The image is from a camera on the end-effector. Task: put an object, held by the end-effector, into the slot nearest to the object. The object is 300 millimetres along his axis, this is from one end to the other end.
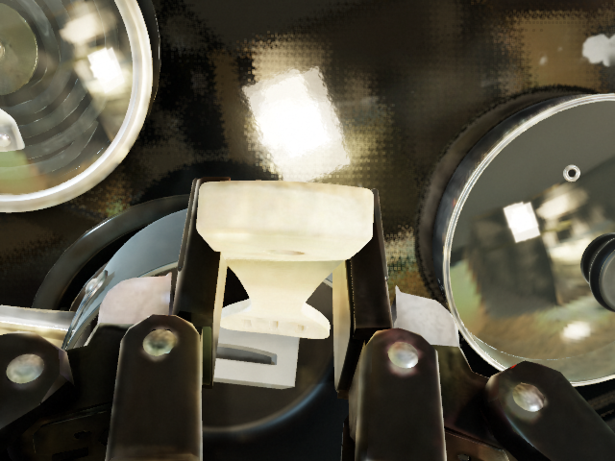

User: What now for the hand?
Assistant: Swing the object's back end 9° right and 3° up in the image, pivoting on its leading end. Shift the object 24 mm left and 13 mm down in the image. Then slide it straight in.
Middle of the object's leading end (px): (272, 329)
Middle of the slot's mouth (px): (230, 352)
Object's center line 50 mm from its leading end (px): (273, 322)
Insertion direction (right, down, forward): [-0.21, 0.26, 0.94]
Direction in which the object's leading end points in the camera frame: [-0.06, 0.21, 0.98]
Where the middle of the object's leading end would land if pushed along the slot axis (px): (271, 330)
